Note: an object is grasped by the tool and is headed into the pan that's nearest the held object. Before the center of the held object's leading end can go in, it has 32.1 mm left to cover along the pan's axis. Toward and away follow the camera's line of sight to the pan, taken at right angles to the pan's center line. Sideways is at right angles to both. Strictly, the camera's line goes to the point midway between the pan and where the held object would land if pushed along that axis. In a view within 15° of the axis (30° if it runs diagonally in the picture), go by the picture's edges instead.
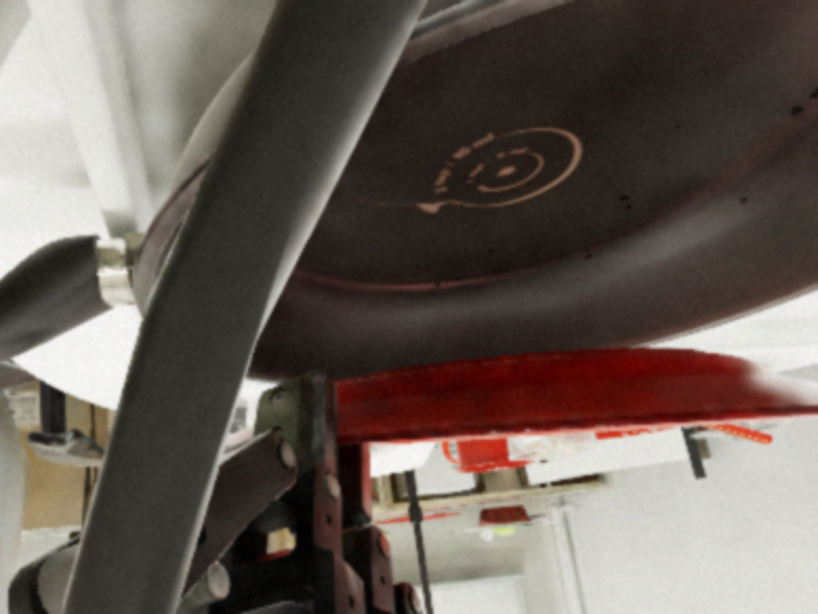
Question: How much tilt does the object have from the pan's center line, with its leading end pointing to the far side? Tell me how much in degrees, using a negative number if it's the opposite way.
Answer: -7

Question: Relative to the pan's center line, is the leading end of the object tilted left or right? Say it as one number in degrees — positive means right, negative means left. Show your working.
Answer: Leading end at (494, 378)
20 mm back along its center line: (498, 426)
If it were straight, that would be at (503, 425)
The difference has a component of 4.5 px left
At about 2.53 px/mm, that's 4.5 / 2.53 = 1.8 mm
Its back end leans asin(1.8 / 20) = 5° that way, so its leading end points right
=> +5

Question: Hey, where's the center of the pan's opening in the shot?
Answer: (525, 288)

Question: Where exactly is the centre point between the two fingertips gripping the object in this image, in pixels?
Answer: (314, 410)

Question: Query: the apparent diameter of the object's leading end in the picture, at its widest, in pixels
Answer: 398

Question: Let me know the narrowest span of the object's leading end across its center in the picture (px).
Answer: 35

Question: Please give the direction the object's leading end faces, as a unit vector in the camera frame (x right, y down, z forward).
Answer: [-0.06, -1.00, 0.08]

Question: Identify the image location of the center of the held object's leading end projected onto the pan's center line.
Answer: (540, 363)

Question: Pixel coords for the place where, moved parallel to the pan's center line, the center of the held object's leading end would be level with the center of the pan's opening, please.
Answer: (482, 307)
